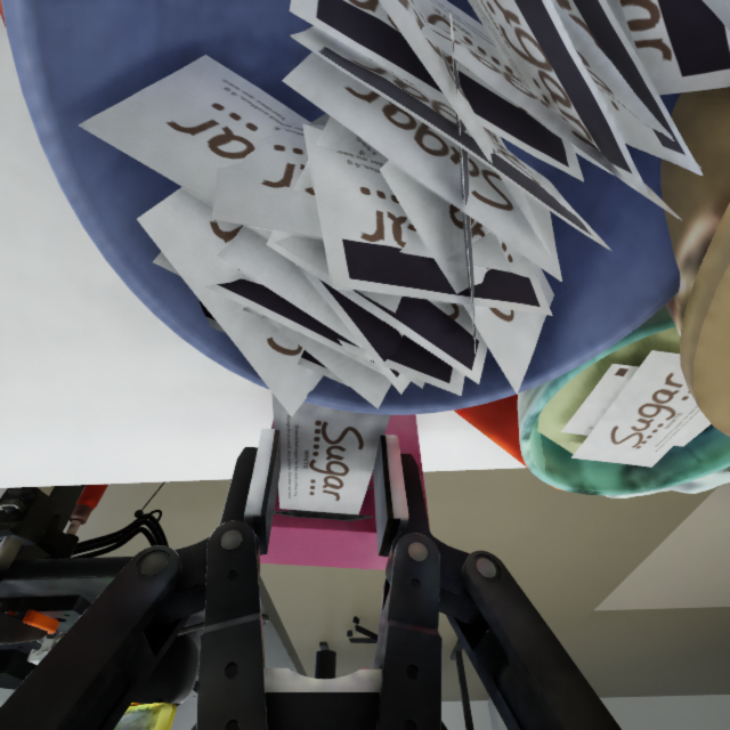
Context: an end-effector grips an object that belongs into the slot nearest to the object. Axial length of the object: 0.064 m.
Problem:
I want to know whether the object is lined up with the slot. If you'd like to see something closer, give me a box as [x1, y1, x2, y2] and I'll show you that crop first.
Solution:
[260, 380, 420, 540]
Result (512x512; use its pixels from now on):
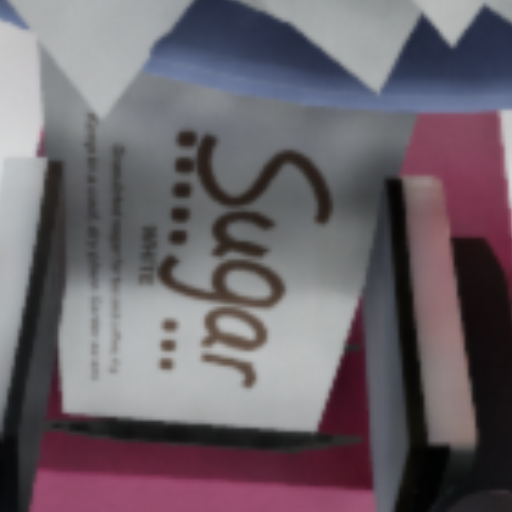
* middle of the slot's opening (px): [193, 434]
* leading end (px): [190, 422]
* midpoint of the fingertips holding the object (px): [226, 207]
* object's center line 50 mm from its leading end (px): [228, 138]
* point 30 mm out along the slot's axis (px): [207, 308]
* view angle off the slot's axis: 27 deg
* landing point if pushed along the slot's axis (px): [189, 431]
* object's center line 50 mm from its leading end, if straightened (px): [215, 188]
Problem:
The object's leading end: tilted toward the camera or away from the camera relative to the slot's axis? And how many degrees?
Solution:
toward, 8 deg
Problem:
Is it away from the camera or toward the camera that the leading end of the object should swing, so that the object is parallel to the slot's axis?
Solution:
away
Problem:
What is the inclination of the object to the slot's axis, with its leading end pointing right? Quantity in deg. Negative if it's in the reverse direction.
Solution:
-1
